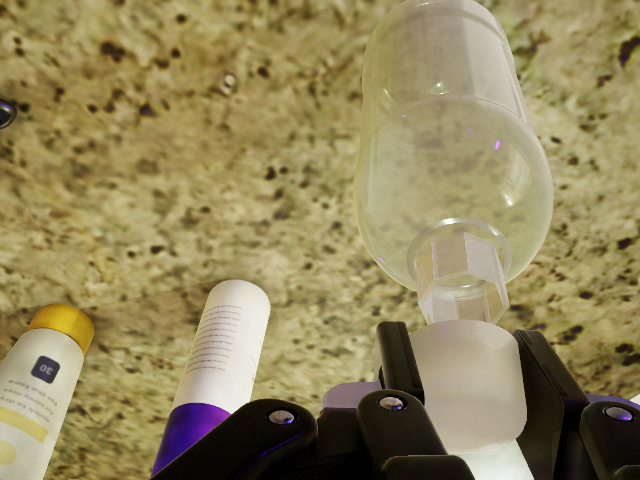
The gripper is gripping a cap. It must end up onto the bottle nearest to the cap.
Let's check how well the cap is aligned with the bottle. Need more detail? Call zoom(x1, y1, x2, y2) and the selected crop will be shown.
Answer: zoom(280, 210, 550, 480)
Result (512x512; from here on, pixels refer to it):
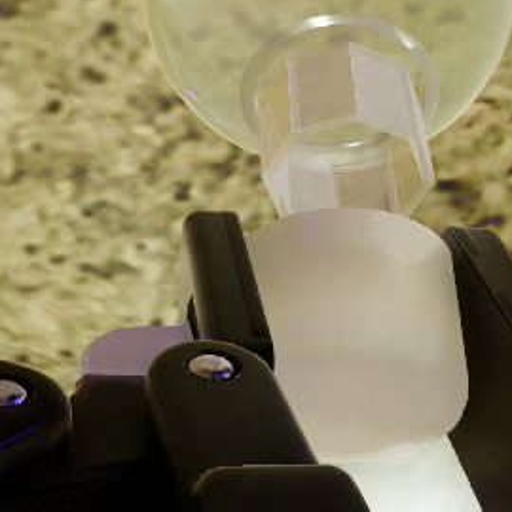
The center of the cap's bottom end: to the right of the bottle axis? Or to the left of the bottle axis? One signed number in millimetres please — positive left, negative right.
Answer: 2.7
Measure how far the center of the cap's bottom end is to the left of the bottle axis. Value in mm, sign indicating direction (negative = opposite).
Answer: 2.7
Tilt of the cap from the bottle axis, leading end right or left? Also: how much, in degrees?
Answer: 1 degree right
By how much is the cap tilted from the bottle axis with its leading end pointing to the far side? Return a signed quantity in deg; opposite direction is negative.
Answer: -11
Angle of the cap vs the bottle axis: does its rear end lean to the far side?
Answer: yes
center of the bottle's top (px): [348, 179]
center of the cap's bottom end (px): [337, 272]
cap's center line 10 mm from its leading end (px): [343, 344]
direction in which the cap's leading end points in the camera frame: [0.06, -0.75, 0.66]
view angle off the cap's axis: 57 degrees
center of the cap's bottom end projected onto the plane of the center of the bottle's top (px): [327, 181]
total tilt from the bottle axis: 11 degrees
